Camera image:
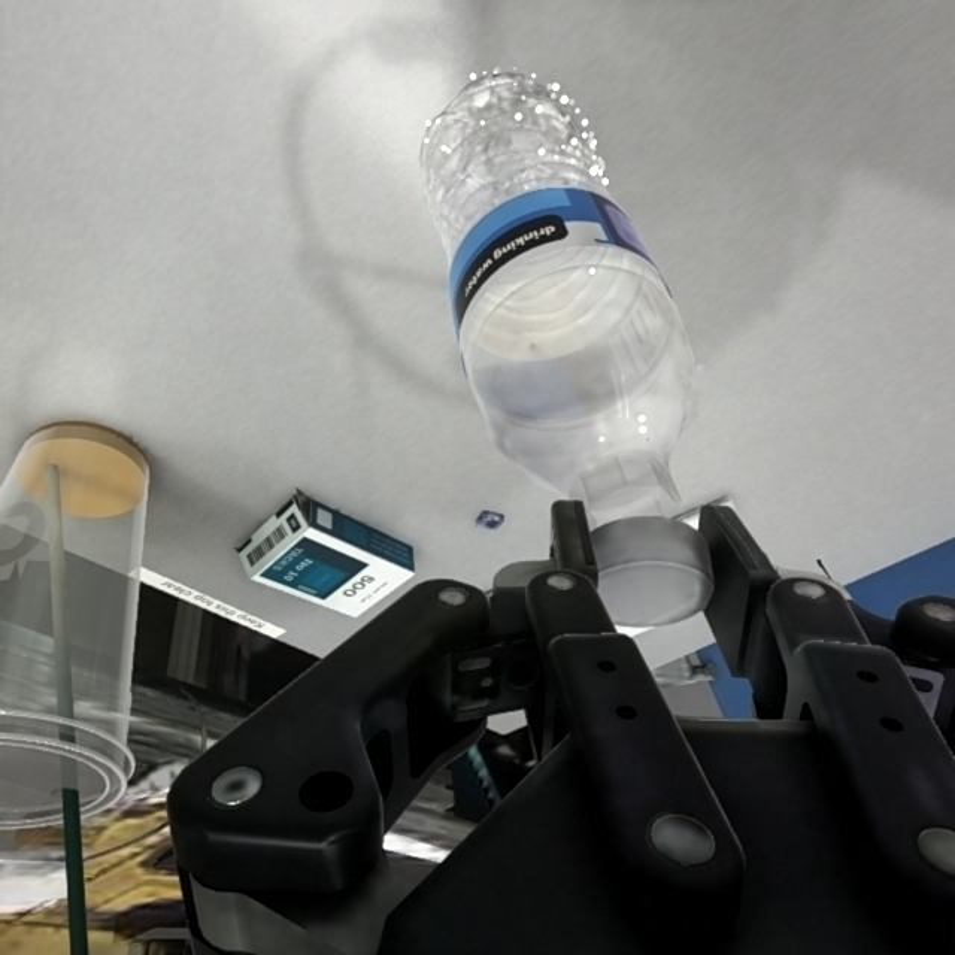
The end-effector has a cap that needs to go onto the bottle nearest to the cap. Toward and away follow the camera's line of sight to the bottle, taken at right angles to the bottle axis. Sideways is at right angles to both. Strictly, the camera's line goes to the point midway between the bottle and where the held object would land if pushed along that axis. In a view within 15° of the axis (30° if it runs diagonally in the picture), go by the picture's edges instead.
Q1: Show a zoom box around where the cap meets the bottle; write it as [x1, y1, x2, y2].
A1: [530, 440, 740, 650]
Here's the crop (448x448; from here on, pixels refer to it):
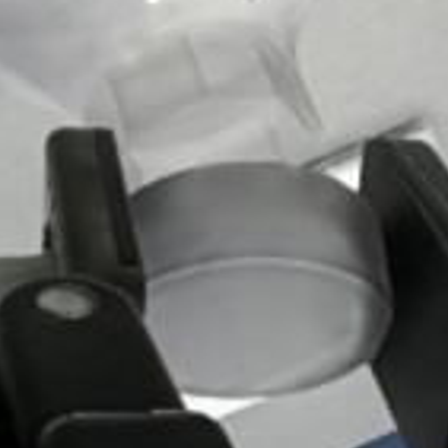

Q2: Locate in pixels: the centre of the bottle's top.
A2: [213, 159]

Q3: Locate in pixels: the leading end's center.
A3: [235, 237]

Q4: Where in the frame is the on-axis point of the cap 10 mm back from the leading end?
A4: [244, 319]

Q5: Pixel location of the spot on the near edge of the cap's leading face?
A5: [207, 159]

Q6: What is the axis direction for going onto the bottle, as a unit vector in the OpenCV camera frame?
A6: [-0.14, -0.74, 0.66]

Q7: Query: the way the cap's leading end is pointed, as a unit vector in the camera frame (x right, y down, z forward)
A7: [0.05, -0.78, 0.62]

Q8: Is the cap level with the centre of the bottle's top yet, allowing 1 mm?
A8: no

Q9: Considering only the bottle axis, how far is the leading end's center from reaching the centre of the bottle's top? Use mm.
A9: 8.3 mm

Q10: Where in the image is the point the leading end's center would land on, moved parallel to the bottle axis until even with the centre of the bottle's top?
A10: [213, 176]

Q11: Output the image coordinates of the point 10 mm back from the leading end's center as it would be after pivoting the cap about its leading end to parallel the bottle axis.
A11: [263, 315]

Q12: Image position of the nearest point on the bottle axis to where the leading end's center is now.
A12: [235, 220]

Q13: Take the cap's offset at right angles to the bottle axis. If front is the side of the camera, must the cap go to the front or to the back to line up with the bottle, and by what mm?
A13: To the front, 3.1 mm.

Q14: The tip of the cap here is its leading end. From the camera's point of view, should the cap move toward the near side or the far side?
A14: Toward the near side.

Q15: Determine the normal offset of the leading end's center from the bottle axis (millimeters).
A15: 3.2
